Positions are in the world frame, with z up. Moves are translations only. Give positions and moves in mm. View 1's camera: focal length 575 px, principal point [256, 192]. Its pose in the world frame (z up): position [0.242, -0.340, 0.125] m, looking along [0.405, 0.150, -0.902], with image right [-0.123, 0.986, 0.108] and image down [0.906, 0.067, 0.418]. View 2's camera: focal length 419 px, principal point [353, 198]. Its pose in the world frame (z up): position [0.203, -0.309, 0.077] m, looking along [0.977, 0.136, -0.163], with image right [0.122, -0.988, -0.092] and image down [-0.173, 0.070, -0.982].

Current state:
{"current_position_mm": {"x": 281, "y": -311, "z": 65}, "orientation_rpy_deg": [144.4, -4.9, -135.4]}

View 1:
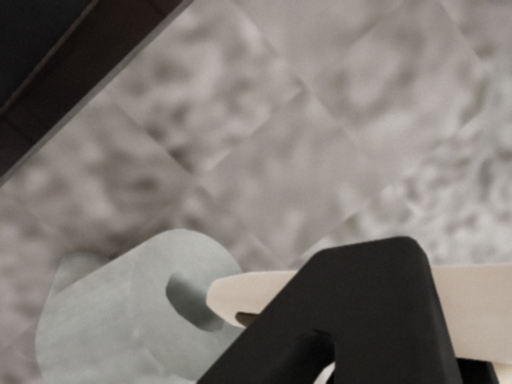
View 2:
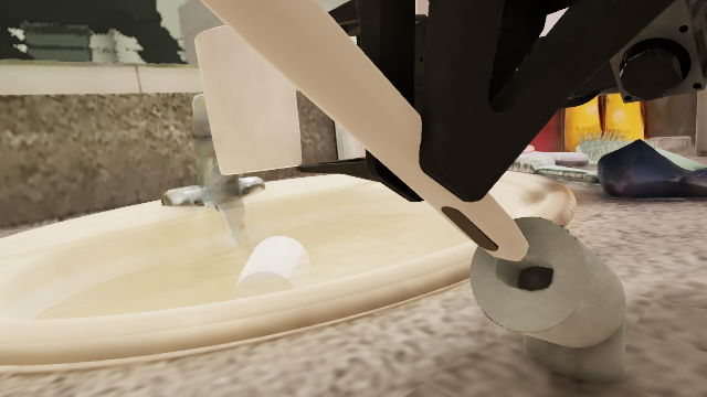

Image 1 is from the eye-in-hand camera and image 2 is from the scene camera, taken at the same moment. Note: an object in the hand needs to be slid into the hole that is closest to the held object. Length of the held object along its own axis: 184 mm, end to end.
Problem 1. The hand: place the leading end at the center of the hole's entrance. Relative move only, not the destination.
{"x": 4, "y": -3, "z": -6}
